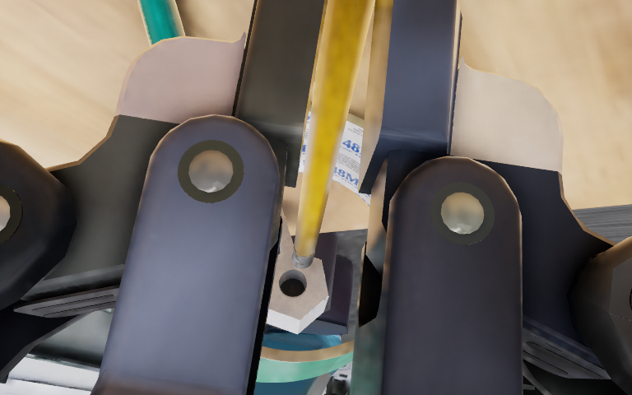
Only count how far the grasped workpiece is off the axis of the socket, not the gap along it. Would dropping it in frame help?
No
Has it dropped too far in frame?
Yes
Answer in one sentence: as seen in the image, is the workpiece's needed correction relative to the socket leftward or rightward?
Its needed correction is leftward.
